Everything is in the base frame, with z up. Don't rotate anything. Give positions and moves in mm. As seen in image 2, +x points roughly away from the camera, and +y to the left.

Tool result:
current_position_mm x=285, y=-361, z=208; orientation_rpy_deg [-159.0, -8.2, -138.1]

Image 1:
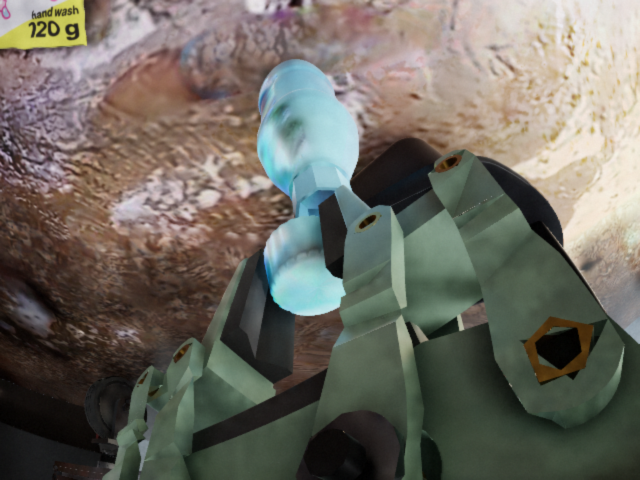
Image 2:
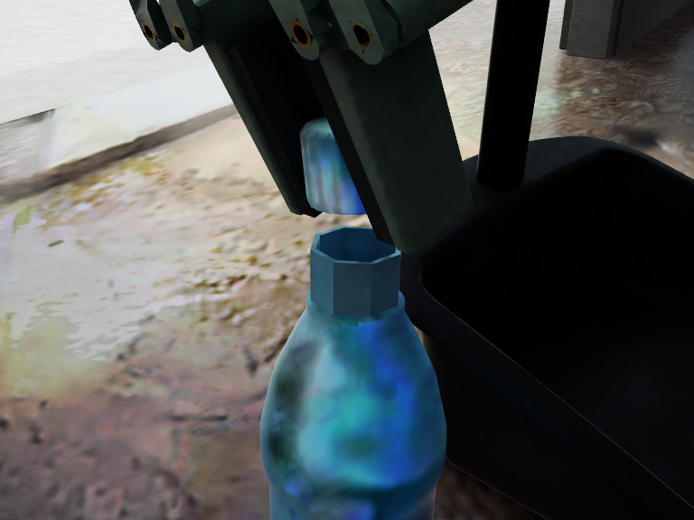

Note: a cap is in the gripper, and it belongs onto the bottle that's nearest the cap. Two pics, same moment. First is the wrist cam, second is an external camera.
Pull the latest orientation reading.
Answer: [-159.0, -8.2, -138.1]
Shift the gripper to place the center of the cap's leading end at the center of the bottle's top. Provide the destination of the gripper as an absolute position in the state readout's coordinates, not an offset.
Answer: x=295, y=-357, z=190
